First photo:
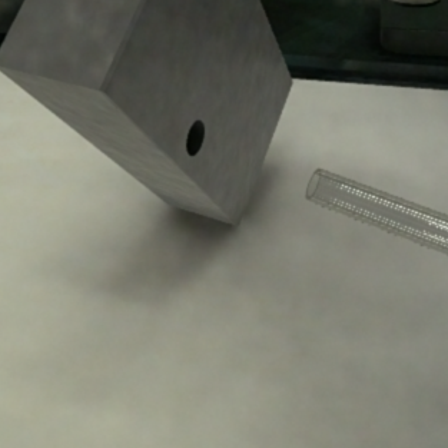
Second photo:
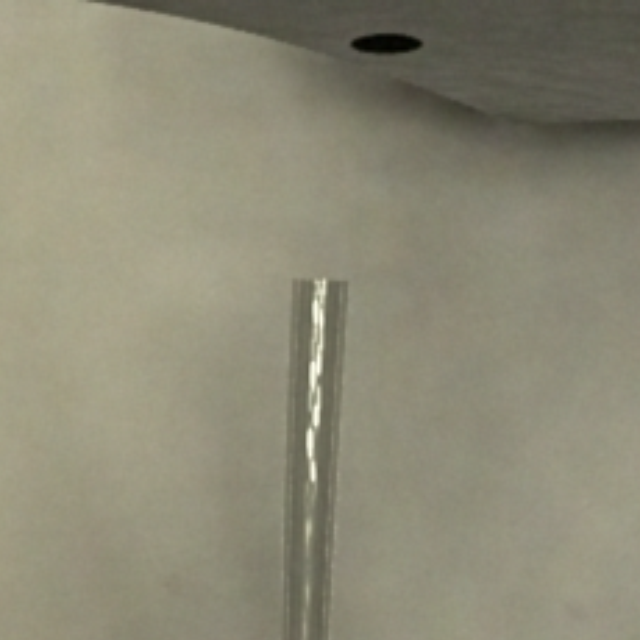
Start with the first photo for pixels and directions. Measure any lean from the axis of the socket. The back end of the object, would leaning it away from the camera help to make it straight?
Yes
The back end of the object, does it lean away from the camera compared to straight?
No
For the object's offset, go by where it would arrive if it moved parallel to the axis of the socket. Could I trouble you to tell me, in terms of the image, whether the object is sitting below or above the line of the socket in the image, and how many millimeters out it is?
Below, 3 mm
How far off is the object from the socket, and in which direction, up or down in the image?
3 mm down
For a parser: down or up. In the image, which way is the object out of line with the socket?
down
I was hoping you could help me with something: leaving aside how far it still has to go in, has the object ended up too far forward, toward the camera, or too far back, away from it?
forward
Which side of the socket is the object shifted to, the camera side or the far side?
The camera side, 8 mm.
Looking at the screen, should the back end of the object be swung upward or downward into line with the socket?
upward
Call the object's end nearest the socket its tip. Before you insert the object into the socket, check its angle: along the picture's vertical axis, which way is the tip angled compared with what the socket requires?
Up
